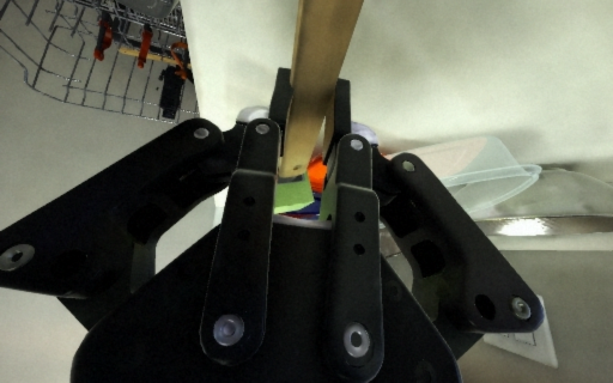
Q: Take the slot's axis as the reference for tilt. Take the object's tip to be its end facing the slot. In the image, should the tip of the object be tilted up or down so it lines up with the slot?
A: up
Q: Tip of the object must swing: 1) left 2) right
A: 1
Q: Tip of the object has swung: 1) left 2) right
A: 2
